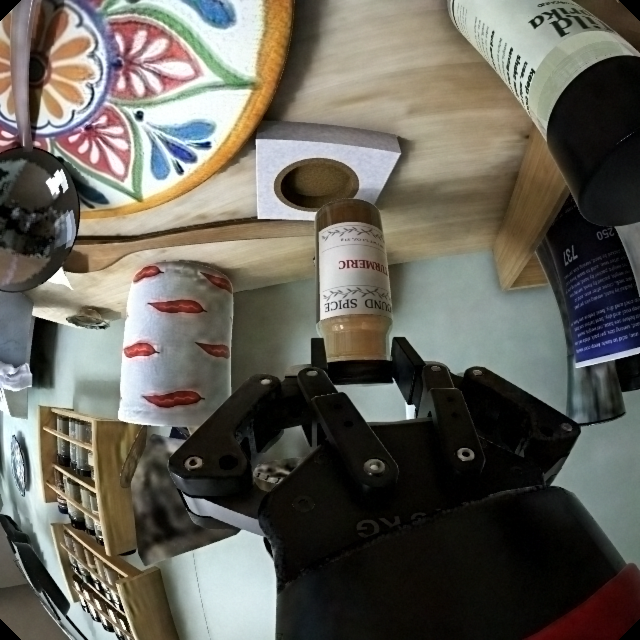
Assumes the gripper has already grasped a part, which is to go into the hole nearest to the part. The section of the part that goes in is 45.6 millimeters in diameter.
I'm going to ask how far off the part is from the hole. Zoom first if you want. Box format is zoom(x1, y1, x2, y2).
zoom(180, 150, 500, 470)
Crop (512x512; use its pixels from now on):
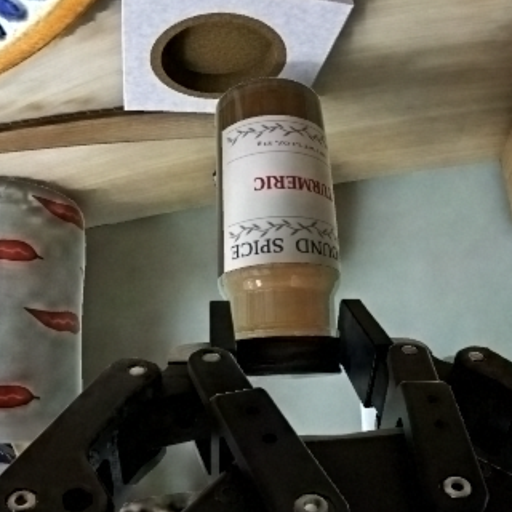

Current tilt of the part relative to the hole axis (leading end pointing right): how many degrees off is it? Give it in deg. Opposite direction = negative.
1
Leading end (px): [268, 106]

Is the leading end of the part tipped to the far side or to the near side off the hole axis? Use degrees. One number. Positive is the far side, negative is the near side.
0

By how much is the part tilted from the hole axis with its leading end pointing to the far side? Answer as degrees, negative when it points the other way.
0
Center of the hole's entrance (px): [218, 60]
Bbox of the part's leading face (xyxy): [216, 74, 320, 133]

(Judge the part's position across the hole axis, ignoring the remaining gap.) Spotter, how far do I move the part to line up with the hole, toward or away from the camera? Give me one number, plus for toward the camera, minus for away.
+18.6 mm

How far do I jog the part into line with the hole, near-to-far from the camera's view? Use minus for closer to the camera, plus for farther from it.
-18.6 mm
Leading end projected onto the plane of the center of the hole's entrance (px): [266, 83]
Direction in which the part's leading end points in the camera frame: [-0.02, -0.97, 0.26]
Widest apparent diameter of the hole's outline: 115 px
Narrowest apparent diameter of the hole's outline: 72 px
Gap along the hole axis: 12.5 mm
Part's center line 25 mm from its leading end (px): [272, 156]
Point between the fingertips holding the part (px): [283, 323]
